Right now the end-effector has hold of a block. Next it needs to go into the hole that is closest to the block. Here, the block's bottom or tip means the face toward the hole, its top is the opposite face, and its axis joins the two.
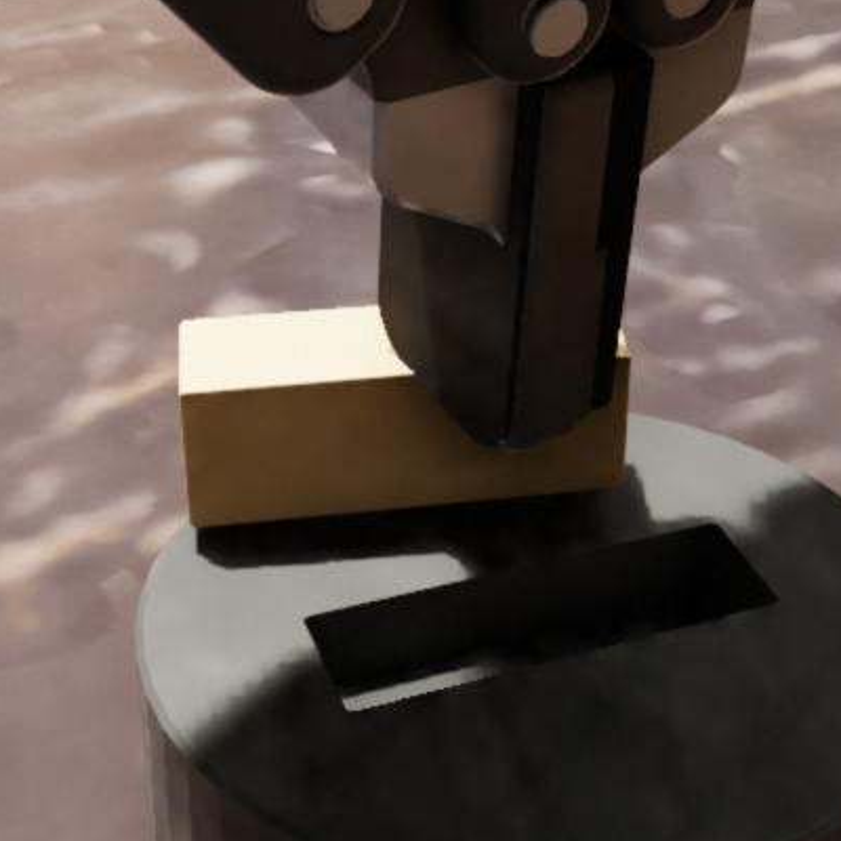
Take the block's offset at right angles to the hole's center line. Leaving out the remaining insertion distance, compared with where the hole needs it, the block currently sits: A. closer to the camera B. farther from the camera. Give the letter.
B
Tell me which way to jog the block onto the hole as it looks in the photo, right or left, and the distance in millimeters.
Right, 13 millimeters
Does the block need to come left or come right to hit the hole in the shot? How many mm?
Right, 13 mm
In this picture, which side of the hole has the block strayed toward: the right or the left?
It has strayed toward the left.
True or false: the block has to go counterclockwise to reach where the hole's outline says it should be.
True.
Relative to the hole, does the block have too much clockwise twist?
Yes.
